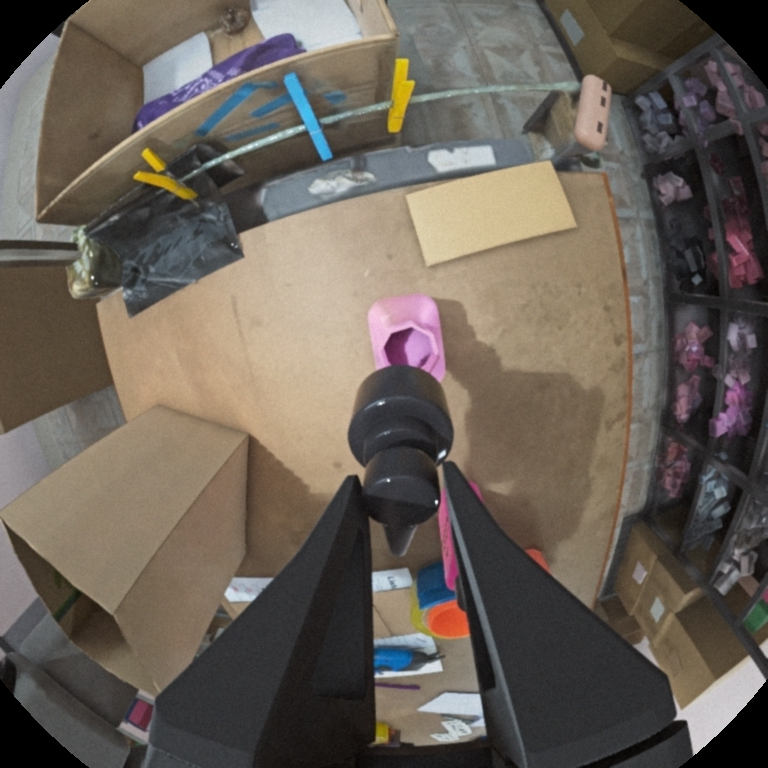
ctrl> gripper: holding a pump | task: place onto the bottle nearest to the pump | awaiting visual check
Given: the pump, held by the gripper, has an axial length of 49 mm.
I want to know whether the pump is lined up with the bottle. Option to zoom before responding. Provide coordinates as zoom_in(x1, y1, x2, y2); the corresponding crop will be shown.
zoom_in(240, 240, 500, 500)
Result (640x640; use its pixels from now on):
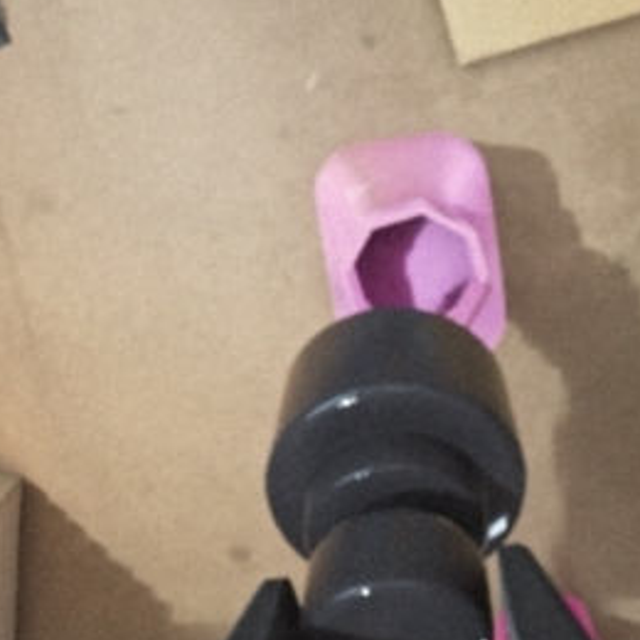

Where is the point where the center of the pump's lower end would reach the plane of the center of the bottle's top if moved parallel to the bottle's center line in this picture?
[394, 348]

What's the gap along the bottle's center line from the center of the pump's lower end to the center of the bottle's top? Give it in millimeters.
Unclear when looking along the axis: probably 24 to 41 mm. A look from the side would help.

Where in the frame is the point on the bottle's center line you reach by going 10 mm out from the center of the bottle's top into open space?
[417, 292]

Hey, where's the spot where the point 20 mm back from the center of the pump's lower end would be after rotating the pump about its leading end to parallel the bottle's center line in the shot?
[395, 461]

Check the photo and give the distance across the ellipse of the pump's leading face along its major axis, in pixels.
227

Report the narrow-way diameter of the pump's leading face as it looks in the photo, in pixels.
193

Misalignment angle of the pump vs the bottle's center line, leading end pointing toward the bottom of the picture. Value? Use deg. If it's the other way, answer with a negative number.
-13

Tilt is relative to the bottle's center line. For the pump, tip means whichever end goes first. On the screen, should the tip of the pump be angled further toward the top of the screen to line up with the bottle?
No

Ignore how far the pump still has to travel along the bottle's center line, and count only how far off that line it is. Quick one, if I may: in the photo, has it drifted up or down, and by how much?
Down, 13.3 mm

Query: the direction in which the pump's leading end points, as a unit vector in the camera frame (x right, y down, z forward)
[0.04, -0.47, 0.88]

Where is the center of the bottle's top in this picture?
[416, 282]

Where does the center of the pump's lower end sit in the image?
[395, 410]

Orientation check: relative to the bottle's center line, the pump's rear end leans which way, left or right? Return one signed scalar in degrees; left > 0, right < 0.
0

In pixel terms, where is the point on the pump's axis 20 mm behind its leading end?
[396, 489]

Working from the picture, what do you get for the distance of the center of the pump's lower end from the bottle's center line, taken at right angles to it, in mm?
13.9
